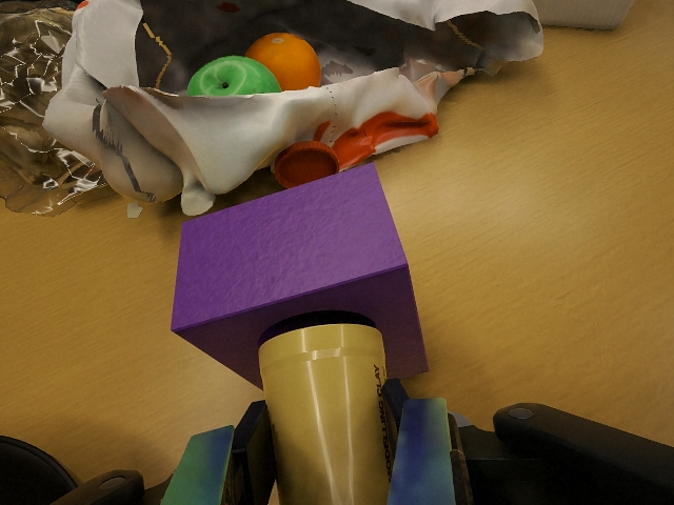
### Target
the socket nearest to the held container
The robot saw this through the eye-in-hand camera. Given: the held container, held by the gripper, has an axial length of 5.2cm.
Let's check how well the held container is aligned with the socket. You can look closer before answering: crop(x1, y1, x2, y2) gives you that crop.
crop(130, 145, 490, 505)
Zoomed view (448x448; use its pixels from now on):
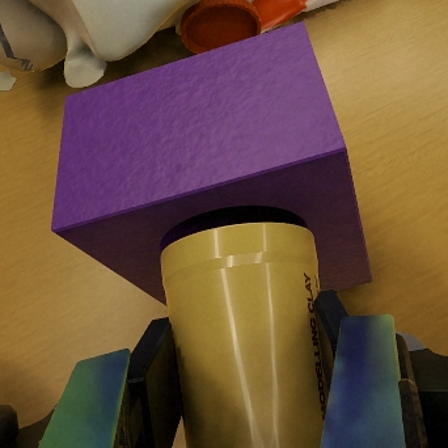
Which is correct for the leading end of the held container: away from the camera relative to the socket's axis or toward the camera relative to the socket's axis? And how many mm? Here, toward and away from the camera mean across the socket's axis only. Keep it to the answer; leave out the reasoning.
Toward, 11.3 mm
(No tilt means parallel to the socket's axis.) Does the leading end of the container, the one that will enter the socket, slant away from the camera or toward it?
toward
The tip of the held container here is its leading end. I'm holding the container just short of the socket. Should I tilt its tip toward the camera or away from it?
Away from the camera.
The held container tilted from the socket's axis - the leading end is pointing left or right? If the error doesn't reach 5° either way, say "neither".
neither
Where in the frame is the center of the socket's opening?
(235, 243)
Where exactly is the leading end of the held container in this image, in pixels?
(238, 248)
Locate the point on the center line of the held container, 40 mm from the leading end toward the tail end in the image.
(258, 401)
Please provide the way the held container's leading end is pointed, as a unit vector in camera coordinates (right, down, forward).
[-0.15, -0.86, 0.48]
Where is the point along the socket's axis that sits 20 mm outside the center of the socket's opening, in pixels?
(244, 305)
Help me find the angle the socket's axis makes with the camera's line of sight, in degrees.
65.5°
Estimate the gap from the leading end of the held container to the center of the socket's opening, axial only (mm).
6.9 mm
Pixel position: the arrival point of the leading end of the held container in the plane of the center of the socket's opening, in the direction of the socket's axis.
(235, 228)
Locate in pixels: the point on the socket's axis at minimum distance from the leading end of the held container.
(238, 263)
